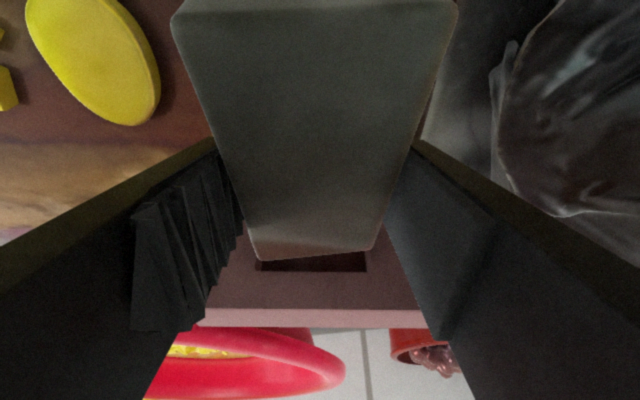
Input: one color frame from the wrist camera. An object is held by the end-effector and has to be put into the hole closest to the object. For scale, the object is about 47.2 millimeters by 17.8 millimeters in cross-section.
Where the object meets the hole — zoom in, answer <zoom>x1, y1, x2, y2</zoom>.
<zoom>100, 0, 470, 370</zoom>
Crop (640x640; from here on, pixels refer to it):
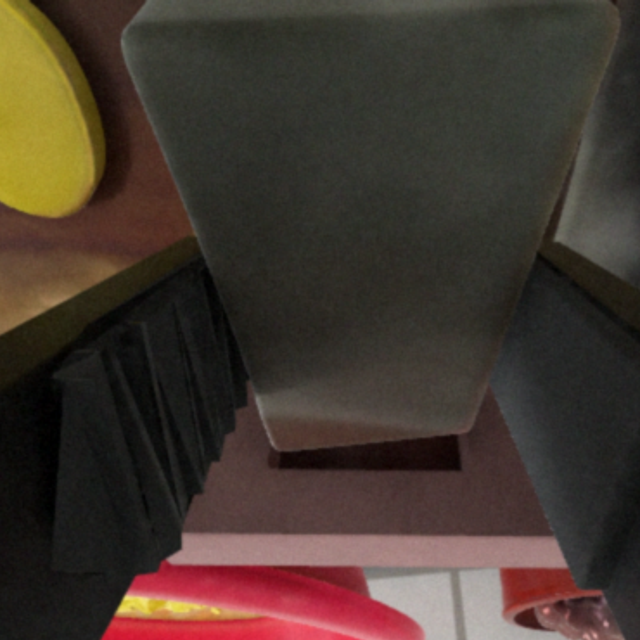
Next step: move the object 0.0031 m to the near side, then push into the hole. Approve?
No. Swing the object's tail end 4° to the far side, pivoting on its leading end. Turn it 7° clockwise, as seen from its tail end. Then make that move, and slide it straight in.
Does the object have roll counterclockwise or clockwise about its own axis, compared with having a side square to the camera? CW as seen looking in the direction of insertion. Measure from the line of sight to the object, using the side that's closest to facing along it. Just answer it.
Counterclockwise
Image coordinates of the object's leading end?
[369, 412]
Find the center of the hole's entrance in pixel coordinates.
[369, 433]
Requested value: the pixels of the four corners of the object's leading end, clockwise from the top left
[276, 390], [453, 375], [469, 435], [273, 455]
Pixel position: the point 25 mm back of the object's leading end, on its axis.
[369, 349]
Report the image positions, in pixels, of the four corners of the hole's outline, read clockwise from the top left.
[278, 400], [462, 402], [472, 471], [264, 469]
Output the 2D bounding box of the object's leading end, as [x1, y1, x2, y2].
[273, 375, 469, 455]
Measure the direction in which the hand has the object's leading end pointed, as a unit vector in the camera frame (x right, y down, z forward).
[-0.02, 0.63, 0.78]
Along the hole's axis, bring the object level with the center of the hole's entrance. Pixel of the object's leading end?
[369, 423]
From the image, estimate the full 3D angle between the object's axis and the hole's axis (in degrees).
4
